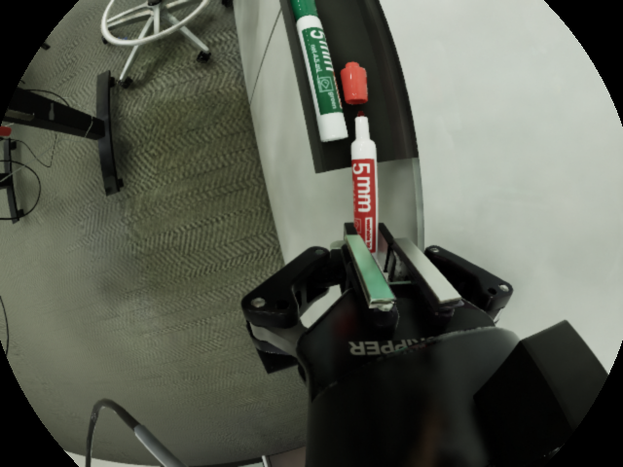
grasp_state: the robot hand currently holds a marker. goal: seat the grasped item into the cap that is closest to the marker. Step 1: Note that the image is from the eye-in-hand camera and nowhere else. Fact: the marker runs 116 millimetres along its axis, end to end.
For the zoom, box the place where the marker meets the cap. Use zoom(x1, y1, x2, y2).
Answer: zoom(310, 70, 410, 170)
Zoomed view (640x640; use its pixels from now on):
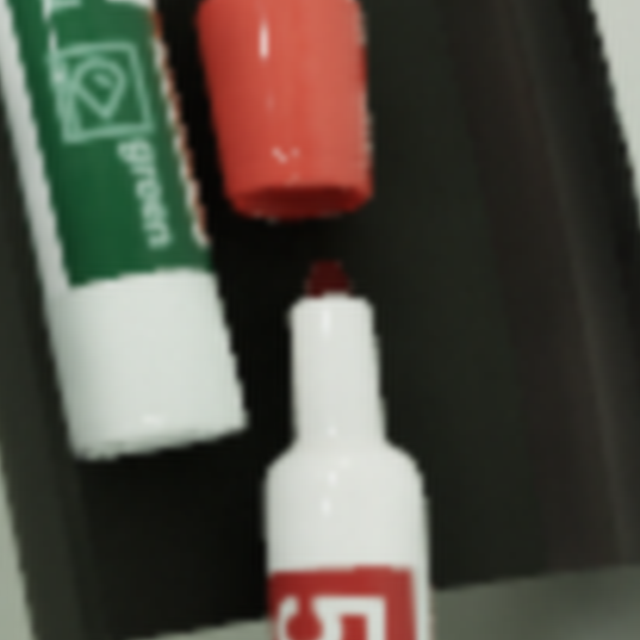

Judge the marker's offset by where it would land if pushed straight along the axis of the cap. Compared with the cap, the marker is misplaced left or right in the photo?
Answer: Right

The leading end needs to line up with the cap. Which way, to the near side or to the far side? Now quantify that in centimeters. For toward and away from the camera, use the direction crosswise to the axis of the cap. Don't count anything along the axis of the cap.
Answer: Can't tell exactly from this view: probably between 0.9 cm to the near side and 0.3 cm to the far side. I'd look again from closer, or from another side.

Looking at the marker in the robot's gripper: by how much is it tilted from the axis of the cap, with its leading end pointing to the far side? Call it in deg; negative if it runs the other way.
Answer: 2
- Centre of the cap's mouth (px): [300, 202]
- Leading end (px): [326, 262]
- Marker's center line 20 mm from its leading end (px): [340, 436]
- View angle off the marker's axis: 74°
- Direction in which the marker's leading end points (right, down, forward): [-0.06, -0.97, -0.25]
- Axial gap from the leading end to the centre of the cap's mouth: 0.7 cm
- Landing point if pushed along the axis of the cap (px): [320, 205]
